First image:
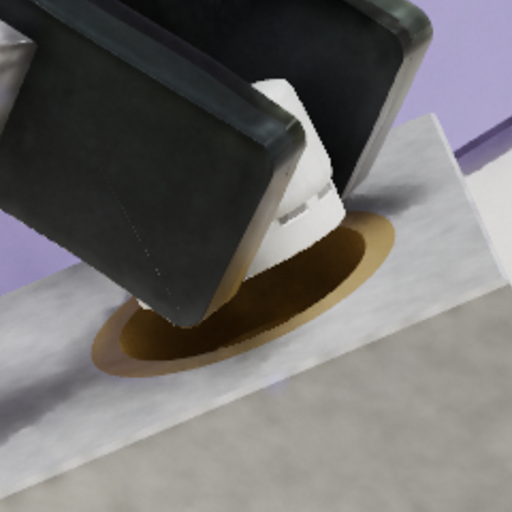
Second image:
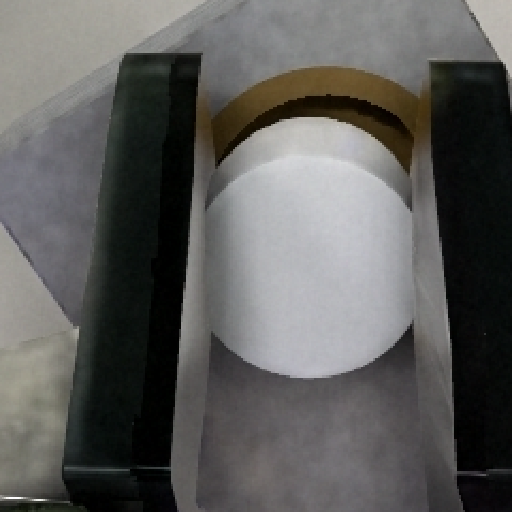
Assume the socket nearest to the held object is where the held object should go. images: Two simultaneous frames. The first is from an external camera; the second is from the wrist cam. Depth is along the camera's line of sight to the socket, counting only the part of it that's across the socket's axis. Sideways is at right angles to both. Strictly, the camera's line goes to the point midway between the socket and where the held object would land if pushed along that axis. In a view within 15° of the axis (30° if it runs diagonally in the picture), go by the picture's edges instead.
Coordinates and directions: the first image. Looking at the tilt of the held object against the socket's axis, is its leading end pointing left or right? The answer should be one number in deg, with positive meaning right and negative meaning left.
+1
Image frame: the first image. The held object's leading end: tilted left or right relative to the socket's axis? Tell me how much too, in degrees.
1° right
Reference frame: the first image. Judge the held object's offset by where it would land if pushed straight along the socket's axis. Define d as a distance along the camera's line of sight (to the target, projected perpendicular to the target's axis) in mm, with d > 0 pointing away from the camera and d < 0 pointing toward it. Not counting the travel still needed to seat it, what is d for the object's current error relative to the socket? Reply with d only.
1
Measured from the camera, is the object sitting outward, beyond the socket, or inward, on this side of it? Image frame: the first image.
Outward
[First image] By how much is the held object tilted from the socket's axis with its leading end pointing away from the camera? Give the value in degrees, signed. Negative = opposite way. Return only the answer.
-9
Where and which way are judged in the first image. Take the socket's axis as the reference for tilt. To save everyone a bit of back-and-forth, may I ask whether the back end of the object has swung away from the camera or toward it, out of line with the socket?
Away
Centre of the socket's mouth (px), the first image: [241, 292]
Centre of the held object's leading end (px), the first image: [243, 259]
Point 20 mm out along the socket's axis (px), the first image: [156, 101]
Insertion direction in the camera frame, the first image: [0.41, 0.85, 0.32]
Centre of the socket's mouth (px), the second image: [325, 214]
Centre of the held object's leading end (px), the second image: [311, 216]
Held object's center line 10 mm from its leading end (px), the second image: [309, 255]
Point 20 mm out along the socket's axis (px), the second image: [353, 273]
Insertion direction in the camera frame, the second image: [-0.12, -0.12, 0.99]
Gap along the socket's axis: 2 mm
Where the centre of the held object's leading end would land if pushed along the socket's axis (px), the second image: [309, 210]
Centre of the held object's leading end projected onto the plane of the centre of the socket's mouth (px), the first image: [253, 282]
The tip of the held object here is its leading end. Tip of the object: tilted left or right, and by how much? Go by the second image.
Right by 9°
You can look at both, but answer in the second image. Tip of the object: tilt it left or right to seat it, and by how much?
Left by 9°
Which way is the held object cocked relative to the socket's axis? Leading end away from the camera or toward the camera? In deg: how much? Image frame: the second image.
3° toward
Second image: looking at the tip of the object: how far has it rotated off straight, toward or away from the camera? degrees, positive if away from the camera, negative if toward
-3°
